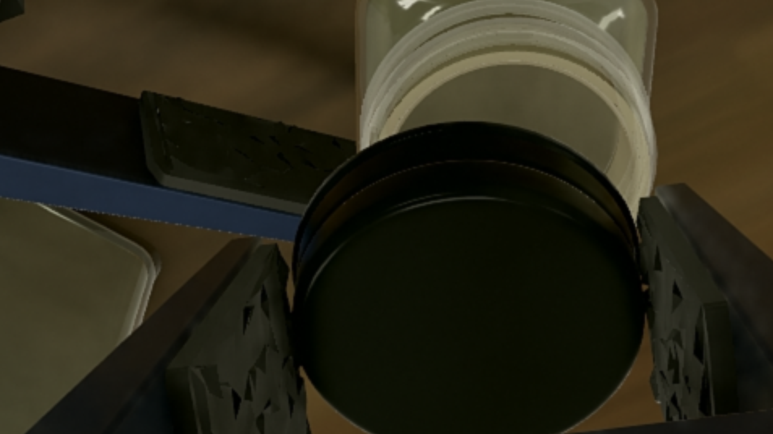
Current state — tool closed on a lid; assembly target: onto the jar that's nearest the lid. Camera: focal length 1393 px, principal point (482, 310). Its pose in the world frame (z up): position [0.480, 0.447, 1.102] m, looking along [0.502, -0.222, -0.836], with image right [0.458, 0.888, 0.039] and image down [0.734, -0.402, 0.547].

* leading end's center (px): (466, 267)
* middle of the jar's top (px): (510, 182)
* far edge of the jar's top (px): (519, 302)
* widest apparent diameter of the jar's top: 285 px
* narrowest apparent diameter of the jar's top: 251 px
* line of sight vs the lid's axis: 37°
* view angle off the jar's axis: 28°
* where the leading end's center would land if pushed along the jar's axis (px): (463, 217)
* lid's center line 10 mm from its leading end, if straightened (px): (469, 313)

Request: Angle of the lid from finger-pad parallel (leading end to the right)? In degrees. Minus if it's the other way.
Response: 1

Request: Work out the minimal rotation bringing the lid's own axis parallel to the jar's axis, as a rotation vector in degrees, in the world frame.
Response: [-3, -5, 0]

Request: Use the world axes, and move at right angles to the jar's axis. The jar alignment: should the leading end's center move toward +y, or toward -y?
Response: +y

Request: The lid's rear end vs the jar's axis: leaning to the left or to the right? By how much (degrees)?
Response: left, 1°

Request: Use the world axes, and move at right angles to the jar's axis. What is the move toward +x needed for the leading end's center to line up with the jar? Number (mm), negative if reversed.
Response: -1.6

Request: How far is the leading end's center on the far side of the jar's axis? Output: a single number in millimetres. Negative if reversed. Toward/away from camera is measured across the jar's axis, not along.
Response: 4.4

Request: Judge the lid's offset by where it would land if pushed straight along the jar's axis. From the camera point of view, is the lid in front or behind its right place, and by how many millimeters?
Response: Behind, 4.4 mm

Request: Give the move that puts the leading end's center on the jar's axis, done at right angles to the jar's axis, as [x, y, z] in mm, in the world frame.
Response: [-1.6, 7.5, 0.0]

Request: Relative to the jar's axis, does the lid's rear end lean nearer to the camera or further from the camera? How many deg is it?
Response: further, 6°

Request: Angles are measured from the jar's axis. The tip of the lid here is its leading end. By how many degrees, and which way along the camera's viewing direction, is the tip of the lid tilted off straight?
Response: 6° toward the camera
